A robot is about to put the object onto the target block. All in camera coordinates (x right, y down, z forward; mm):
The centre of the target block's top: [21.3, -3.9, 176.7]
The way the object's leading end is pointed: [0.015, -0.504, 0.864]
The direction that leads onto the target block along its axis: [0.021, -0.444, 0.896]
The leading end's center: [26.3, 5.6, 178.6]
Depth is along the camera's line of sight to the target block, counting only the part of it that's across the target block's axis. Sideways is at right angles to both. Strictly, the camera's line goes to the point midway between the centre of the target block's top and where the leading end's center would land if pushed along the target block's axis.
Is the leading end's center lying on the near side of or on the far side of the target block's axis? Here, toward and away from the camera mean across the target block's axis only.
Far side
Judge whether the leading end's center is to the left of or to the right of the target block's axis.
Right
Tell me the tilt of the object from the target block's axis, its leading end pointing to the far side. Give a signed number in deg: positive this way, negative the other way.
-4
